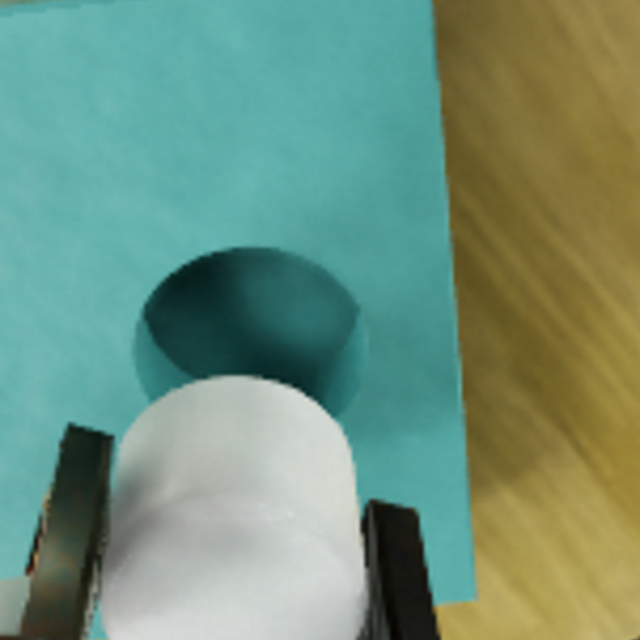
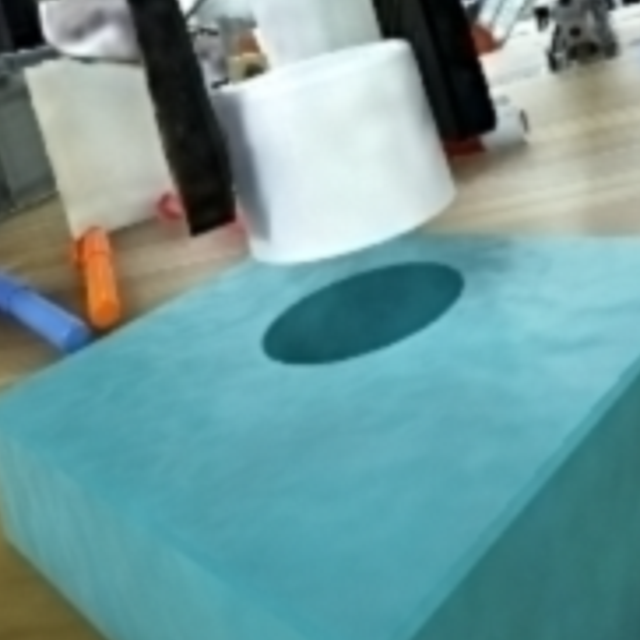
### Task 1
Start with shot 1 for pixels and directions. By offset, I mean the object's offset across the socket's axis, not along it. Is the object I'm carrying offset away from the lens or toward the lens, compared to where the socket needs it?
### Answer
It's offset away from the lens.
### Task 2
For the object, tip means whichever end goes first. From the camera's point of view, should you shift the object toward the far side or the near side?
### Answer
The near side
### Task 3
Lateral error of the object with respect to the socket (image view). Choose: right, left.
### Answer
Left
